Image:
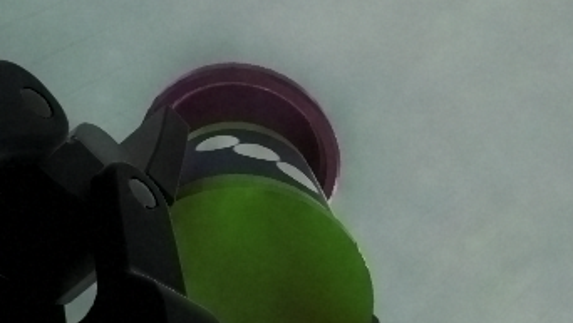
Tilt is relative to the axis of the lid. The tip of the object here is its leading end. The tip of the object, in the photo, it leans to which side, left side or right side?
left
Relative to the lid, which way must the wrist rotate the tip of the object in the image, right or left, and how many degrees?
Right, 3.2 degrees
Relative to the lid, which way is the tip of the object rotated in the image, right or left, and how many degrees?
Left, 3.2 degrees
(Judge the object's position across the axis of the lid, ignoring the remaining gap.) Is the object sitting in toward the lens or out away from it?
out
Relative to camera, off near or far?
Far
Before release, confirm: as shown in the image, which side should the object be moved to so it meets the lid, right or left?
Left
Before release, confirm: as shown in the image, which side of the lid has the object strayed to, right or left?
Right
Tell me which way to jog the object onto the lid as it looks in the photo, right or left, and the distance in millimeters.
Left, 0.9 millimeters
